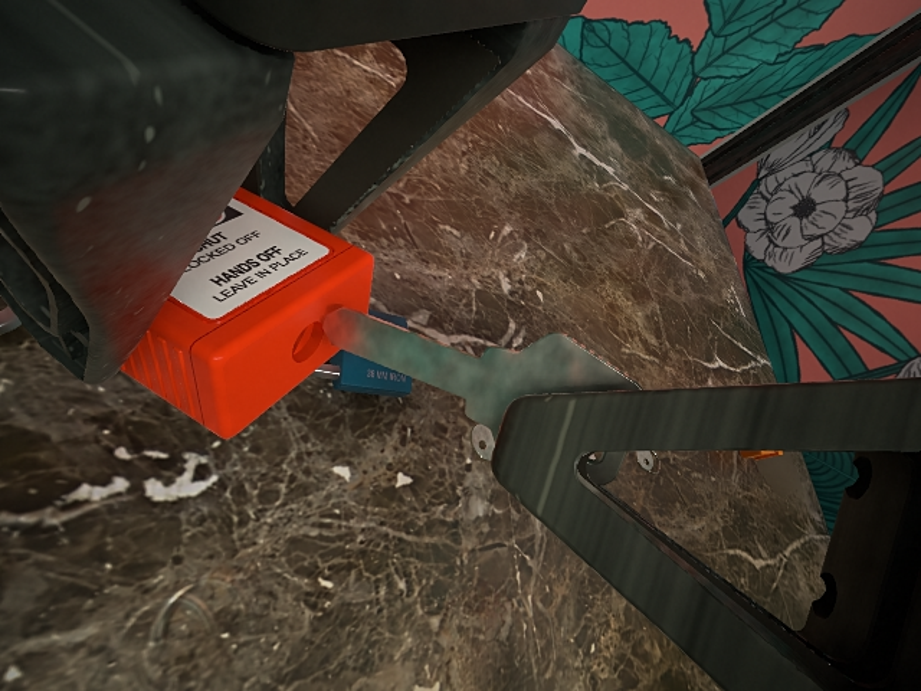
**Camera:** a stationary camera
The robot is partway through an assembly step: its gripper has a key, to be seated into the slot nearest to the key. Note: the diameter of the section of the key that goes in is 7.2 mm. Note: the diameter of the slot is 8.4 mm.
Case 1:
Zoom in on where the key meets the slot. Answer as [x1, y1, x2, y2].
[230, 190, 500, 460]
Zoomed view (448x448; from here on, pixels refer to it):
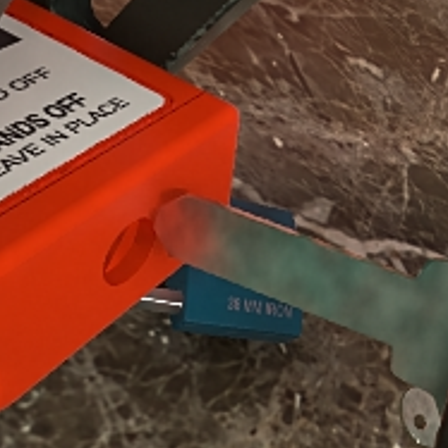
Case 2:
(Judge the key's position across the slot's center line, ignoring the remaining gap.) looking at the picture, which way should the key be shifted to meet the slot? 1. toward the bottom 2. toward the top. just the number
1
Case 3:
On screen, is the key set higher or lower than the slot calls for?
higher
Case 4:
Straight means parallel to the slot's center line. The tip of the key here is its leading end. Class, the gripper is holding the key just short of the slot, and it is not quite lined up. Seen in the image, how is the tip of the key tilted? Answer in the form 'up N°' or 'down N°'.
down 8°
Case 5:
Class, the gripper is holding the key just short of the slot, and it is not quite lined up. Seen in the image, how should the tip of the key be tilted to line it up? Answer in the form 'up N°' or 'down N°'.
up 8°
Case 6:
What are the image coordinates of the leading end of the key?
(159, 216)
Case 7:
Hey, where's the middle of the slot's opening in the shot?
(130, 251)
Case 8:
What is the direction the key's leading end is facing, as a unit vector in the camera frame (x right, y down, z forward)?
[-0.91, -0.34, 0.21]
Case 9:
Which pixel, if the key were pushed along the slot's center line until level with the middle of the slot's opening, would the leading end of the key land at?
(150, 210)
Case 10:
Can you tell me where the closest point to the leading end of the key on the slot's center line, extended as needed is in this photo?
(139, 257)
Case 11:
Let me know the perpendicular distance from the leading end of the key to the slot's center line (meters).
0.0050
